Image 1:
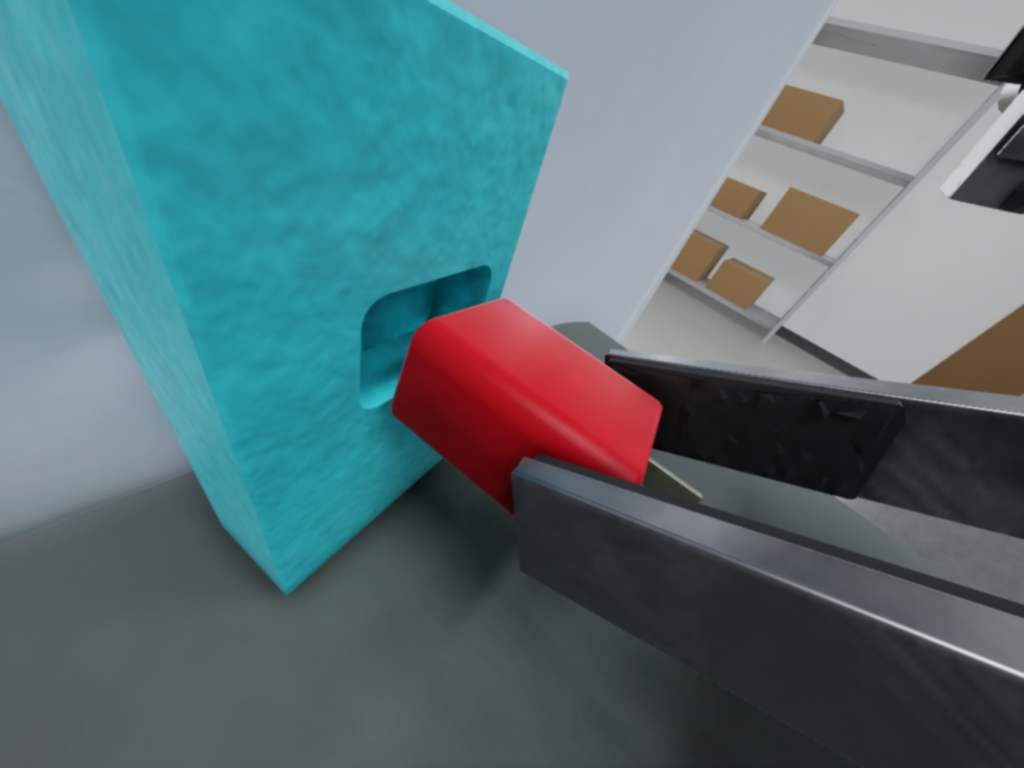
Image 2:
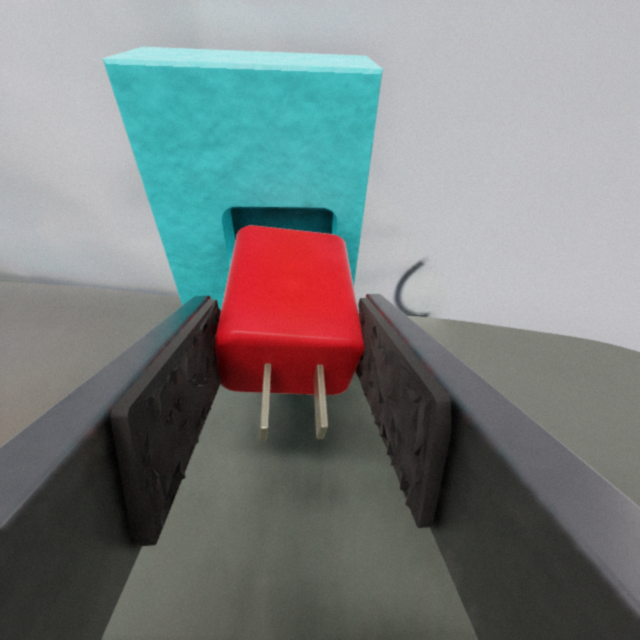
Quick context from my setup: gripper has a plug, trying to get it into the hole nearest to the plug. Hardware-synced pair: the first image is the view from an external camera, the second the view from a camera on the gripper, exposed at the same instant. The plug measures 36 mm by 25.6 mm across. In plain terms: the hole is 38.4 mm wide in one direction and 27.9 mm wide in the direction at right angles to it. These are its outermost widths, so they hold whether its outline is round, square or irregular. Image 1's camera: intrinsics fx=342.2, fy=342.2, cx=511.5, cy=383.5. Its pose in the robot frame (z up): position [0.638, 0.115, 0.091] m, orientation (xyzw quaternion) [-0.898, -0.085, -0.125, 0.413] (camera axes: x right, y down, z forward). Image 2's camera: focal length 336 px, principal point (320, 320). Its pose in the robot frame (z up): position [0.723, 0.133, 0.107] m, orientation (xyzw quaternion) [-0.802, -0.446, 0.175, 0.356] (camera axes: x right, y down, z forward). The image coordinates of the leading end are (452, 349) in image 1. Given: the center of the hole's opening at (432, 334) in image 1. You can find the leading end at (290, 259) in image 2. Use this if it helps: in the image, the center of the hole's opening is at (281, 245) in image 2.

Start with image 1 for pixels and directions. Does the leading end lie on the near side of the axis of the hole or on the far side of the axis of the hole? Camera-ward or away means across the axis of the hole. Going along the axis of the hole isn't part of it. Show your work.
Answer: Image 1: leading end at (452, 349), hole at (432, 334)
Image 2: leading end at (290, 259), hole at (281, 245)
Let g be the gap along the axis, d the offset away from image 1's camera, and s the offset downward in image 1
s ≈ 0.4 mm
In image 1 it looks 5.7 mm out along the axis: 0.87 g + 0.5 d = 5.7
In image 2 it looks 3.3 mm across the axis (right is positive): 0.81 d - 0.58 s = 3.3
Solving: g = 4.0 mm, d = 4.4 mm
=> far side
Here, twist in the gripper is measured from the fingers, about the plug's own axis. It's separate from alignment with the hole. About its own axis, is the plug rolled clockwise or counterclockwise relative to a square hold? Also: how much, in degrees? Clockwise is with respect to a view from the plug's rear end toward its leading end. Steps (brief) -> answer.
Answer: Across its leading end, its midline runs from (436, 388) to (470, 303)
Square in the fingers, that would run from (440, 386) to (466, 304)
So it's rolled about 7° clockwise
=> clockwise, 7°
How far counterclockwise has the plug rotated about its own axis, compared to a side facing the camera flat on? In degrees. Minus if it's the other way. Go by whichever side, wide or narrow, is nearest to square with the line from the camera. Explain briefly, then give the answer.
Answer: Across its leading end, its midline runs from (436, 388) to (470, 303)
Square to the camera, that would run from (419, 392) to (484, 307)
So it's rolled about 36° counterclockwise
=> 36
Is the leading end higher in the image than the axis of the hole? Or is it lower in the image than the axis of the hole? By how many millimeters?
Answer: lower, 0.4 mm
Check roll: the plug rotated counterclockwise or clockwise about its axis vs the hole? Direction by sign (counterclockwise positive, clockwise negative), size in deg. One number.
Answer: -7
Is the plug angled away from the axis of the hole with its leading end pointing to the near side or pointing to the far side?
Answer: near side
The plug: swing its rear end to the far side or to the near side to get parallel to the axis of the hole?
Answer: near side
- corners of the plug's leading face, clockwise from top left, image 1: (411, 319), (509, 292), (475, 366), (382, 418)
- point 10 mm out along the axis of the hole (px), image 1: (466, 357)
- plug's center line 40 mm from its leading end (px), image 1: (594, 456)
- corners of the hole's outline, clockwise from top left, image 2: (218, 206), (338, 207), (333, 277), (231, 277)
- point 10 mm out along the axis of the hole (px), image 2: (280, 261)
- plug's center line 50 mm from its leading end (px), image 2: (288, 382)
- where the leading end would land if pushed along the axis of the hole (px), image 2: (290, 253)
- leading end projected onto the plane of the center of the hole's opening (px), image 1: (439, 340)
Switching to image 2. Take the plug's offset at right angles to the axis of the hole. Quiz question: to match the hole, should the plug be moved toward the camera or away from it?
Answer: Toward it
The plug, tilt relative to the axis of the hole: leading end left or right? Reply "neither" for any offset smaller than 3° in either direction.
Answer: neither
